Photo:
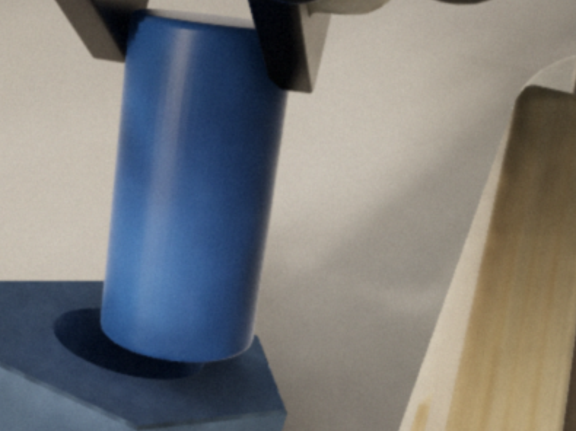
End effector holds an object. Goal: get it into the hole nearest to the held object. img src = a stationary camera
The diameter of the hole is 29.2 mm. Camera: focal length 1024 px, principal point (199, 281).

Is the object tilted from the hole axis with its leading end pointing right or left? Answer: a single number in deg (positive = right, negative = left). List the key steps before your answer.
Leading end at (176, 334)
50 mm back along its center line: (208, 64)
If it were straight, that would be at (249, 73)
The difference has a component of 42.0 px left
At about 5.84 px/mm, that's 42.0 / 5.84 = 7.2 mm
Its rear end leans asin(7.2 / 50) = 8° that way, so its leading end points right
Answer: 8
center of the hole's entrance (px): (129, 341)
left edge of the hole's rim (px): (54, 321)
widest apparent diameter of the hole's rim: 155 px
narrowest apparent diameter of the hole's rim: 61 px
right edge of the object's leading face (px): (252, 344)
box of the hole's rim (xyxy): [53, 308, 204, 379]
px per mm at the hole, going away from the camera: 2.1
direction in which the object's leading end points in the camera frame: [-0.12, 0.94, 0.31]
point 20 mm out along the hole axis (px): (155, 244)
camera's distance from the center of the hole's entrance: 19.4 cm
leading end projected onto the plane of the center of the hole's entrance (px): (170, 354)
